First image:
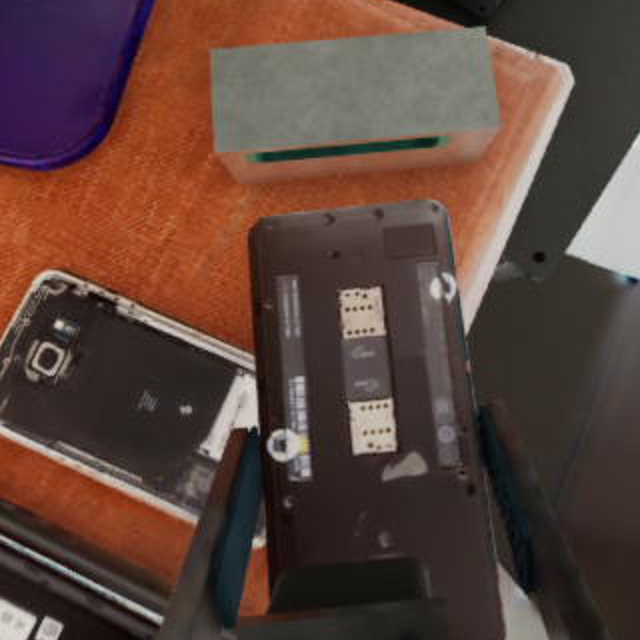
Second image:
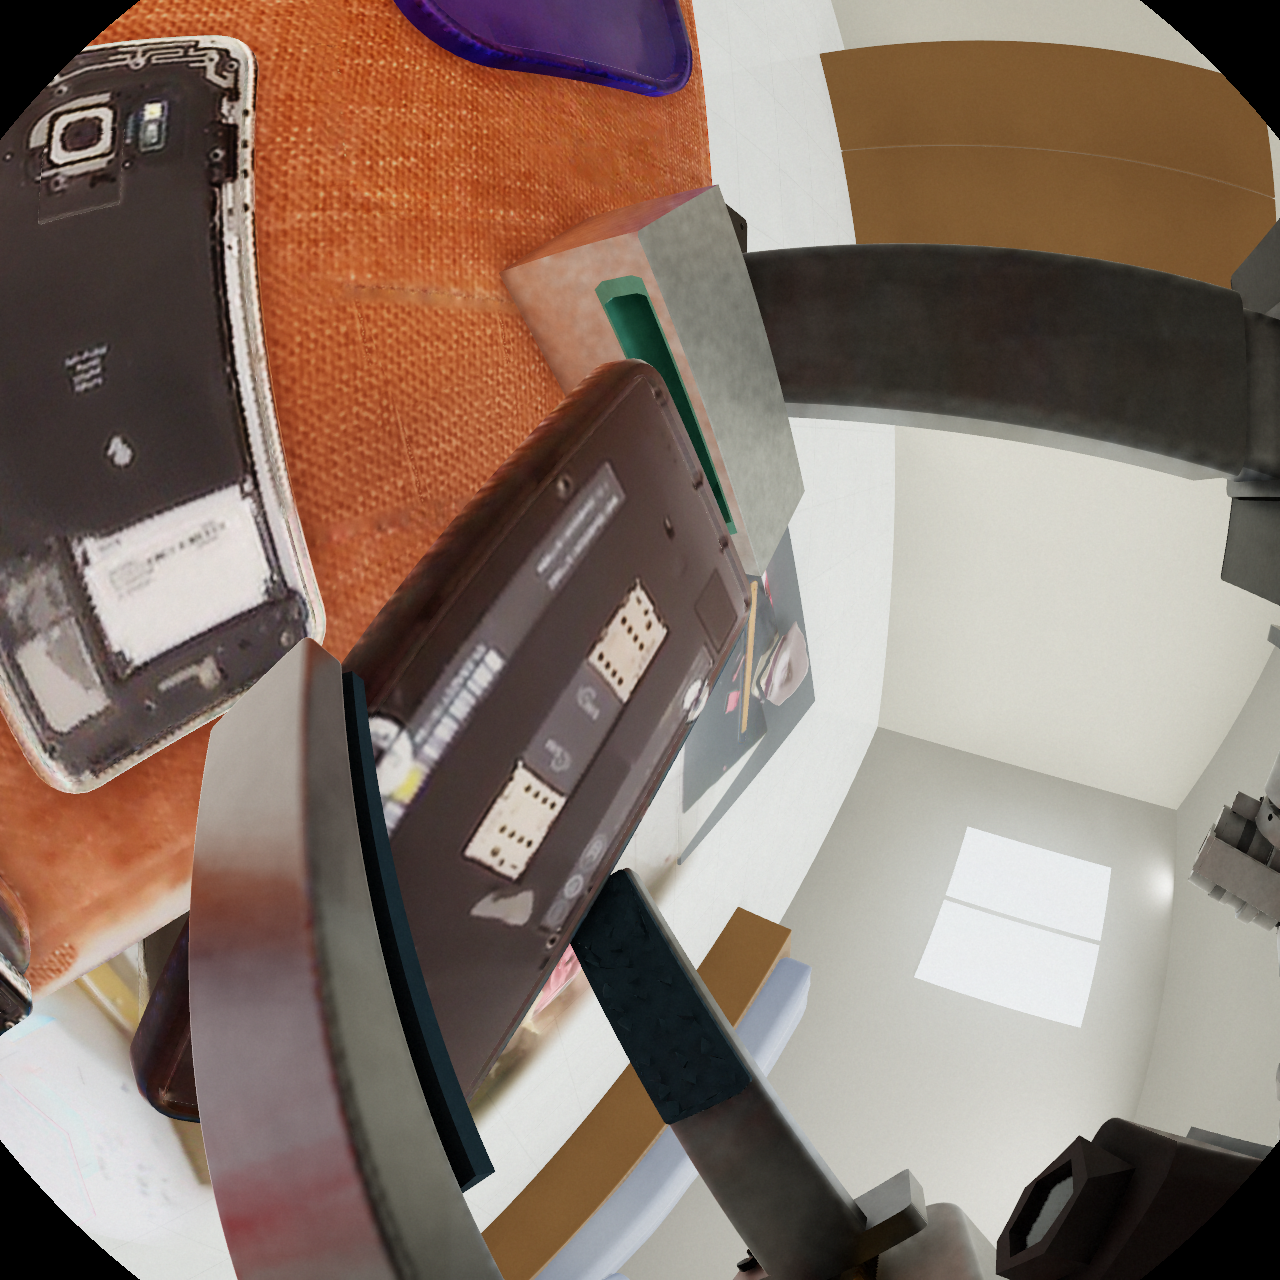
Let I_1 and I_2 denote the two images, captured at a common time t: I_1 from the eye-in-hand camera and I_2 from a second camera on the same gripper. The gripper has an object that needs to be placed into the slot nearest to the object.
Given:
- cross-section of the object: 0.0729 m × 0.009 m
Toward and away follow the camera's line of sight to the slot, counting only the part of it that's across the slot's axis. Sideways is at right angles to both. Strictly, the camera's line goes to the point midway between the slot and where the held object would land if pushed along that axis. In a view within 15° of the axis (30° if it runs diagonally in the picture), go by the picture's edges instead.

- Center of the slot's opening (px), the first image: [348, 150]
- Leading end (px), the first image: [346, 209]
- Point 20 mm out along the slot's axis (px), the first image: [352, 196]
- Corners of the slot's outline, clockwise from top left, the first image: [253, 153], [441, 136], [436, 146], [259, 163]
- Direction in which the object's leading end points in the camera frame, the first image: [-0.11, -0.97, 0.21]
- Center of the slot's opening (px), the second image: [675, 421]
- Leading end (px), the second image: [698, 492]
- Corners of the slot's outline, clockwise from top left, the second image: [601, 299], [644, 291], [732, 524], [696, 519]
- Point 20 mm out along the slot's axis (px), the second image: [639, 467]
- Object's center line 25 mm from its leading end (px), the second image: [641, 579]
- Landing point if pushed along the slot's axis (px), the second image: [751, 412]
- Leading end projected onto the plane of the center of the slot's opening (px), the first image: [338, 130]
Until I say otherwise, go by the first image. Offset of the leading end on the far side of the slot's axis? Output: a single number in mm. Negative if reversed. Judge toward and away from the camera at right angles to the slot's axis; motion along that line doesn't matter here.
-23.6
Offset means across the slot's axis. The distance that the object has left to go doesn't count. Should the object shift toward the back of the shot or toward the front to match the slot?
Toward the back
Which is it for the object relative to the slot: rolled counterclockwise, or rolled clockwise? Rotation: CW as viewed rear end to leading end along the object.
Counterclockwise
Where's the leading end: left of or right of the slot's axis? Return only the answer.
Left
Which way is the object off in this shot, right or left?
It's off to the left.
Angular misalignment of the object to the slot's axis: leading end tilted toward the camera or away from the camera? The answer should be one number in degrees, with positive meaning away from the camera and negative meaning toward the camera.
0
